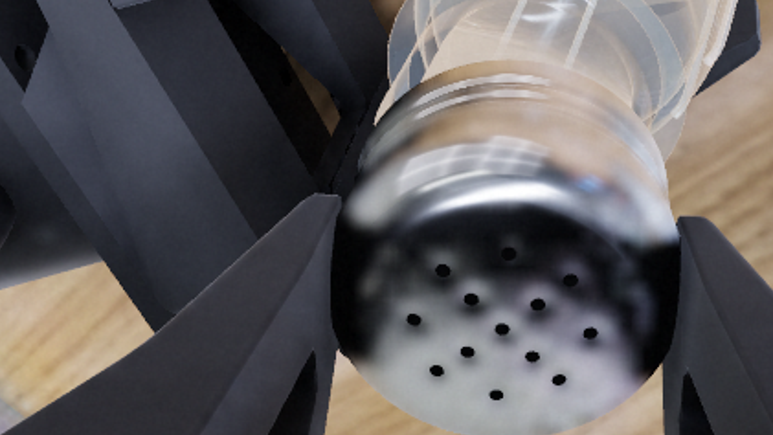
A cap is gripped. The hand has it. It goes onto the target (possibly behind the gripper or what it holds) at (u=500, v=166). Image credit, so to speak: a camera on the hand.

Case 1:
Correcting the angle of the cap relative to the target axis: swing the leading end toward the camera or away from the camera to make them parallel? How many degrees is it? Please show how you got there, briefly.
Leading end at [511, 198]
20 mm back along its center line: [503, 320]
If it were straight, that would be at [458, 335]
The difference has a component of 25.9 px toward the camera
At about 7.48 px/mm, that's 25.9 / 7.48 = 3.5 mm
Its back end leans asin(3.5 / 20) = 10° that way, so its leading end points away from the camera
Answer: toward, 10°
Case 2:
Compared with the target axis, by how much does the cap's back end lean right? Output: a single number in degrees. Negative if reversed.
10
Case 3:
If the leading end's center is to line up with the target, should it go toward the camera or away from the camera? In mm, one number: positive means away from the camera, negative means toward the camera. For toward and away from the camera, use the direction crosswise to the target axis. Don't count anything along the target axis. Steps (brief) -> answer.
Leading end at [511, 198], target at [500, 166]
Gap along the axis ≈ 5.0 mm
Pushed straight on, it lands at [522, 169]
Its miss has a component of 6.0 px toward the camera
Scale that way ≈ 6.89 px/mm
Offset = 6.0 / 6.89 = 0.9 mm
Answer: 0.9
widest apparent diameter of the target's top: 272 px
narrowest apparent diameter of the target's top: 204 px
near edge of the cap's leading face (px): [560, 65]
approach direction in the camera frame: [0.22, -0.50, 0.84]
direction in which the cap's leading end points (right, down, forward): [0.01, -0.41, 0.91]
